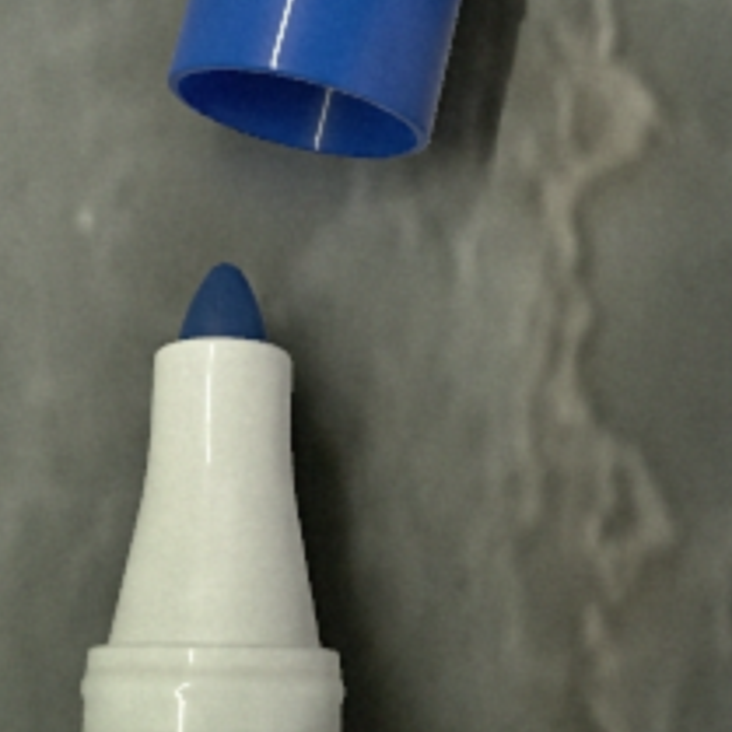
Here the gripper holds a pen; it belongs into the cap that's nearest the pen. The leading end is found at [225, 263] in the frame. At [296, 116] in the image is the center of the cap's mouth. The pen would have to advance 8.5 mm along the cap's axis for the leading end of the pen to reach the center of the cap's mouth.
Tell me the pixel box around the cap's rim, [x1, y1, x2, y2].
[184, 72, 411, 154]
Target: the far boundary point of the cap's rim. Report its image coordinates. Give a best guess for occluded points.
[288, 144]
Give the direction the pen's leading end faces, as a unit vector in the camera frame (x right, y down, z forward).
[0.02, -0.95, 0.30]
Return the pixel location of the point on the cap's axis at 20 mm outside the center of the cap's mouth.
[206, 491]
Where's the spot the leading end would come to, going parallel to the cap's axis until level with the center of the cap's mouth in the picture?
[263, 108]
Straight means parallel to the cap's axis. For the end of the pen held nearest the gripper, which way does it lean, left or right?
right
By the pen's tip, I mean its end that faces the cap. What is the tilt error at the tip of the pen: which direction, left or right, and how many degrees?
Left, 12°
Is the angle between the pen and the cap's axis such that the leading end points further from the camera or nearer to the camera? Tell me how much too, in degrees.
Further, 10 degrees
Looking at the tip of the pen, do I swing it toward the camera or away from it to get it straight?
Toward
